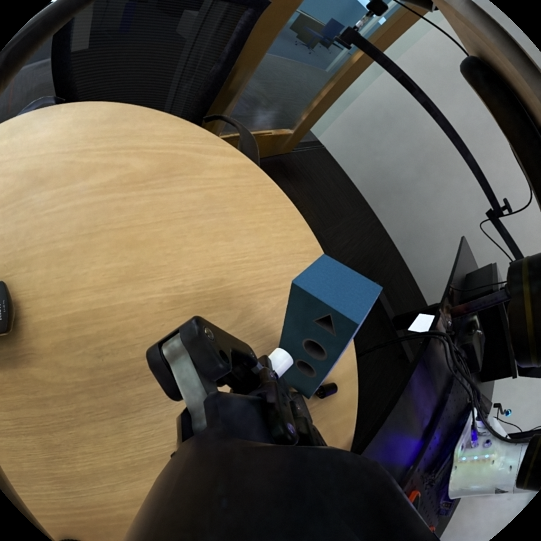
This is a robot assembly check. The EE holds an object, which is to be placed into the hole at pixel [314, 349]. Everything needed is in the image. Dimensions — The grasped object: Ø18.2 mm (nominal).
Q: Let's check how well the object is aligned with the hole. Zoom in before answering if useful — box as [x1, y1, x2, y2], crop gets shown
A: [240, 300, 350, 410]
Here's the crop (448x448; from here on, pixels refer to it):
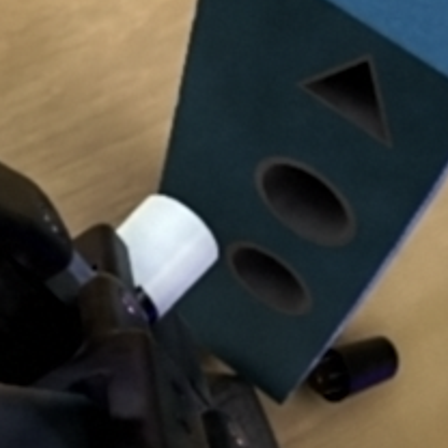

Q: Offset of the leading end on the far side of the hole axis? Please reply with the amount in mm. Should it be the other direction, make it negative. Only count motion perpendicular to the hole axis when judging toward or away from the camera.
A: 17.1

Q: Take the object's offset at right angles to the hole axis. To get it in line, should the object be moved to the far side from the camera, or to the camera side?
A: To the camera side, 17.1 mm.
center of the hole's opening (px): [304, 202]
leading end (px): [182, 228]
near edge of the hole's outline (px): [324, 182]
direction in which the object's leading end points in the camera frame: [0.66, -0.49, 0.58]
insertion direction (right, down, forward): [0.65, -0.48, 0.59]

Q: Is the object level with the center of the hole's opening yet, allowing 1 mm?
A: no
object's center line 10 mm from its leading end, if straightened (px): [150, 261]
